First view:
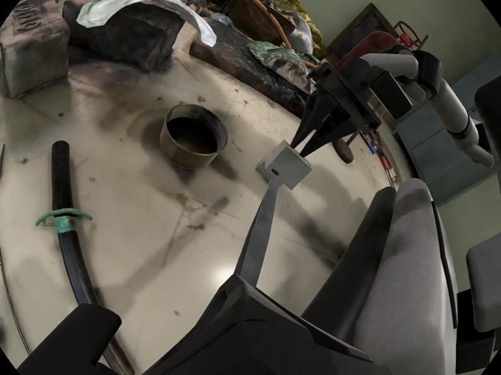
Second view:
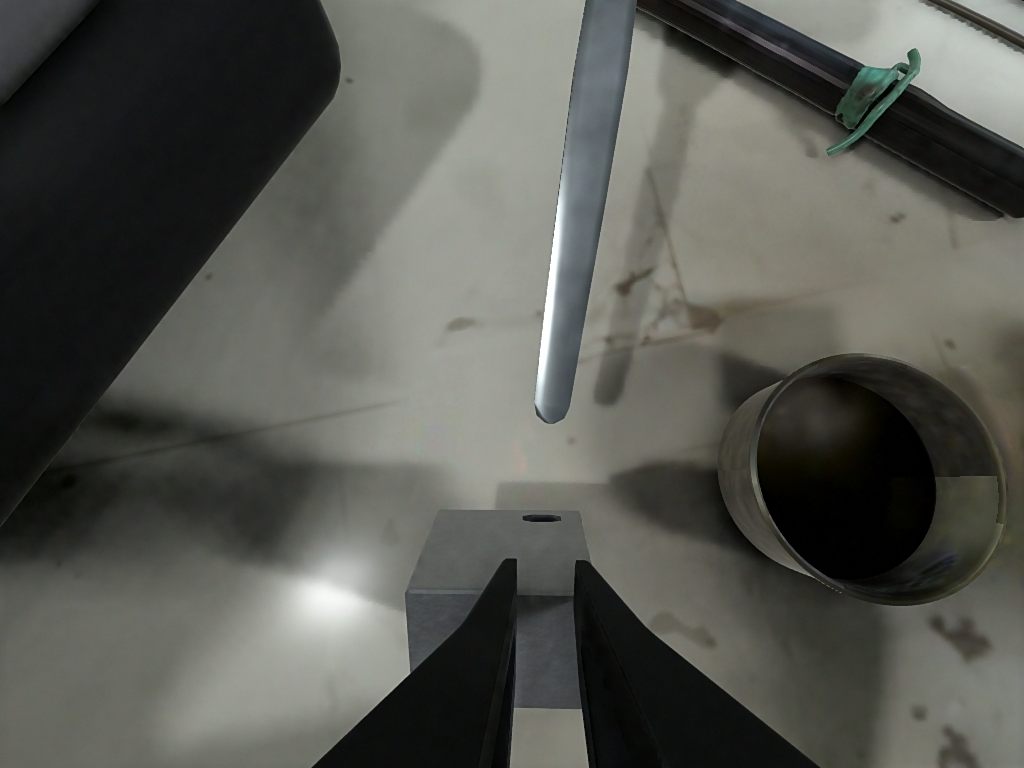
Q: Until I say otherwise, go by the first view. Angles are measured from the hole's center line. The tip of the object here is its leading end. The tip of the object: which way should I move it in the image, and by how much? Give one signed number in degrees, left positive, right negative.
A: 9°
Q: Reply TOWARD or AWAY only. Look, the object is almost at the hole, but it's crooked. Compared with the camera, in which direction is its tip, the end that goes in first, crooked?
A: AWAY
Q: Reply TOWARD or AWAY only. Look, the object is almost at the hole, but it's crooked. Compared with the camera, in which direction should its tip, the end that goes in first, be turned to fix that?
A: TOWARD
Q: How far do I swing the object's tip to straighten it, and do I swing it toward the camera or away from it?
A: 2°, toward the camera
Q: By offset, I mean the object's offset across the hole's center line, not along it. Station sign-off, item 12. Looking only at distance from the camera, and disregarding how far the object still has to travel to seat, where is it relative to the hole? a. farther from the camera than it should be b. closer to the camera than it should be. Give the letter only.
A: b
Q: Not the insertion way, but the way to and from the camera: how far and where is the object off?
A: 0.8 mm too close to the camera
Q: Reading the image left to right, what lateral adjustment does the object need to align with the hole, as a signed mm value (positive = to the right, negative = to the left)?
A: +2.4 mm
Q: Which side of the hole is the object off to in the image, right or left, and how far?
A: Left, 2.4 mm
